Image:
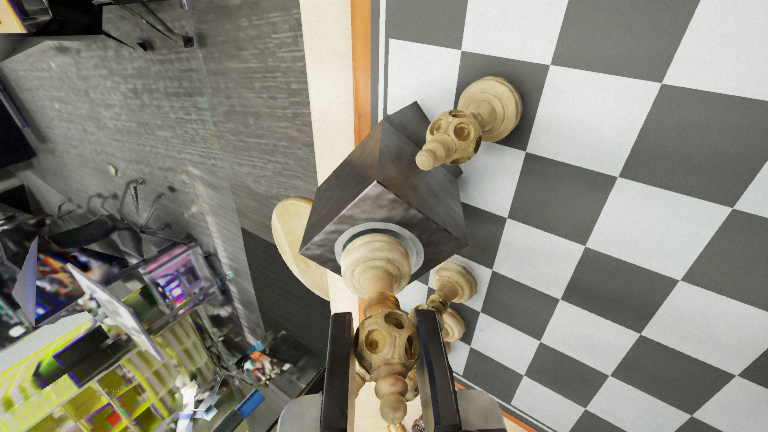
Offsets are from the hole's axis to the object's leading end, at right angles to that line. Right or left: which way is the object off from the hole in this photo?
It's off to the left.

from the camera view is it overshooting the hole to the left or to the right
to the left

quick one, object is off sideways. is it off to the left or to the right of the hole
to the left

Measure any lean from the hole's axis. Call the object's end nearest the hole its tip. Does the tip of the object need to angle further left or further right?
Further right

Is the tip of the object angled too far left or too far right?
Too far left

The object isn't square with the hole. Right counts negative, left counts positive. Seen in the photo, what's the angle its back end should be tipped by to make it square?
7°

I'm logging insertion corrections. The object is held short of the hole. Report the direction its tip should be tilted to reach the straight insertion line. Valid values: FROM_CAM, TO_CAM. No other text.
TO_CAM

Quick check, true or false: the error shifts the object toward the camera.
True

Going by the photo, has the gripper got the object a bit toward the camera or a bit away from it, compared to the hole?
A bit toward the camera, 4.0 mm.
